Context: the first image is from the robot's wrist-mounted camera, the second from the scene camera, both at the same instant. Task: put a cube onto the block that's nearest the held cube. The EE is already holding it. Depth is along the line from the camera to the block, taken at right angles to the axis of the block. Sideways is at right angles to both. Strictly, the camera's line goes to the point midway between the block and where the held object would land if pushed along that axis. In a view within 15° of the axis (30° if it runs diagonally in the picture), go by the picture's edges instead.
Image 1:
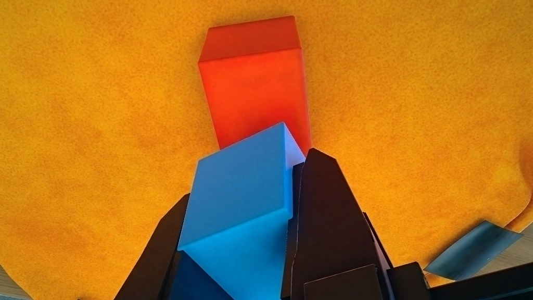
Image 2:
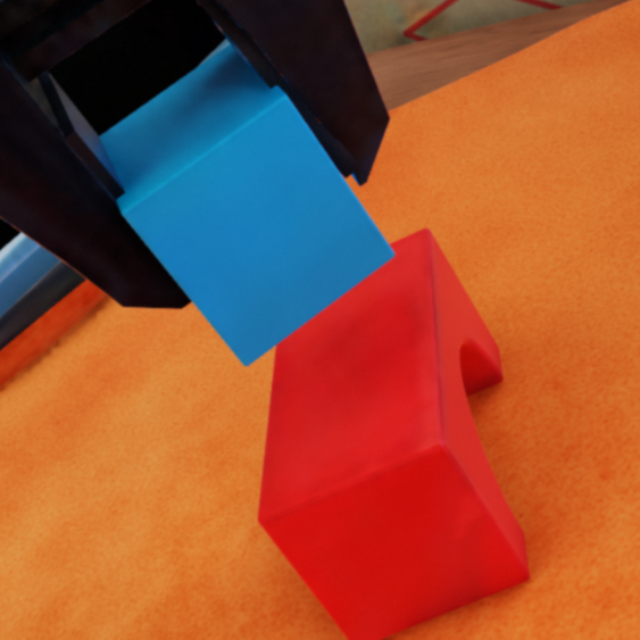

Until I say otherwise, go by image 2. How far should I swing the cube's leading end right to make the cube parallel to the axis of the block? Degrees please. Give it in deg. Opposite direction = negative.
-3
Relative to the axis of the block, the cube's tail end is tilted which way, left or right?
Left
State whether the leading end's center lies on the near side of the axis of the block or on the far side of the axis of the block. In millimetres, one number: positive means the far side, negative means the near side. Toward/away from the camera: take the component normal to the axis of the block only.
0.0
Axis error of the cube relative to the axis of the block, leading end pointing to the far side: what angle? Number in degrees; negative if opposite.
1
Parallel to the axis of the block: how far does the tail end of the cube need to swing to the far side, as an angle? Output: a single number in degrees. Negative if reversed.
1
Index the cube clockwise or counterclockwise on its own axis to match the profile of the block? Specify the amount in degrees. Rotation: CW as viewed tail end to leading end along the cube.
Clockwise, 20 degrees
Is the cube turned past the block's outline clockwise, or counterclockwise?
counterclockwise
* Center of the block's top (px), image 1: (264, 143)
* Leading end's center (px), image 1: (265, 179)
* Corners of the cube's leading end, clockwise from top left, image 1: (195, 158), (283, 120), (330, 199), (250, 226)
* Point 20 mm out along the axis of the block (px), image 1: (265, 184)
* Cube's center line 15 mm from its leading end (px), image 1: (264, 220)
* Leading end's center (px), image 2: (294, 271)
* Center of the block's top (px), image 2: (350, 356)
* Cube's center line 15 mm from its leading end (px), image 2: (239, 196)
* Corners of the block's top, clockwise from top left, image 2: (279, 291), (428, 224), (443, 442), (254, 521)
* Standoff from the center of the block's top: 17.7 mm
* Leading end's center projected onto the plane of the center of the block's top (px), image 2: (350, 356)
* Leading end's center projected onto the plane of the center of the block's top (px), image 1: (264, 143)
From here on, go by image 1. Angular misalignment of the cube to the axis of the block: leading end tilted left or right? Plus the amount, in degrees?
Right, 2 degrees
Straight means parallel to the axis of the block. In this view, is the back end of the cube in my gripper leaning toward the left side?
Yes
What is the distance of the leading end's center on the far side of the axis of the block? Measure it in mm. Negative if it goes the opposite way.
0.0
